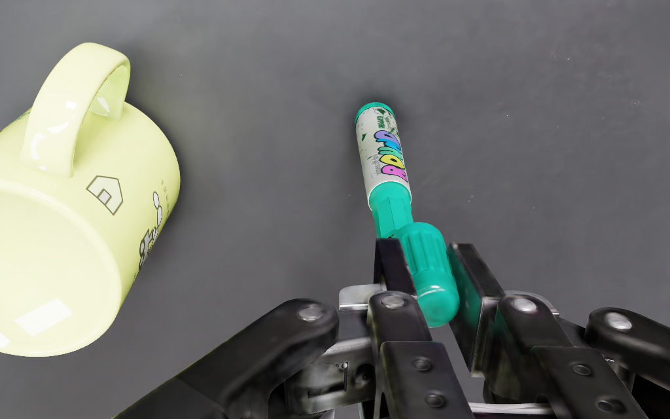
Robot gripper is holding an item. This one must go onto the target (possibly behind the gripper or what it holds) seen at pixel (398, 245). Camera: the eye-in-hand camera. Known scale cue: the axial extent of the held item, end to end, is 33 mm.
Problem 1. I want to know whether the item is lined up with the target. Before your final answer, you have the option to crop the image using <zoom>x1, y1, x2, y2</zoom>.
<zoom>350, 160, 520, 330</zoom>
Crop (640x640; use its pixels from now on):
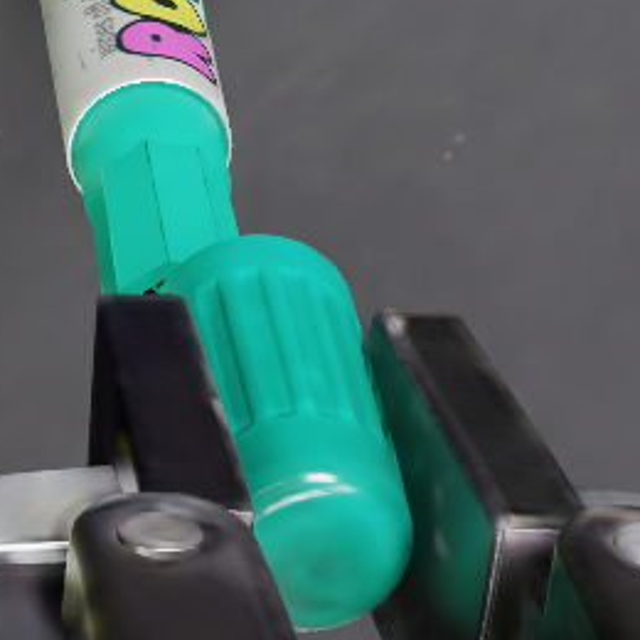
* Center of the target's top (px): [181, 324]
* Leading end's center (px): [249, 323]
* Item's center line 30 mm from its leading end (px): [305, 539]
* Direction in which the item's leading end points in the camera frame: [0.00, -0.45, 0.89]
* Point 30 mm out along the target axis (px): [224, 547]
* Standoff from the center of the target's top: 5 mm
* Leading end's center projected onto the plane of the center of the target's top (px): [242, 294]

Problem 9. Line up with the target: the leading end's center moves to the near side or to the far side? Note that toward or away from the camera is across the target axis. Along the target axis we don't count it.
Far side

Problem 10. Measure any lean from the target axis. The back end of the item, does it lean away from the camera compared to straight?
No
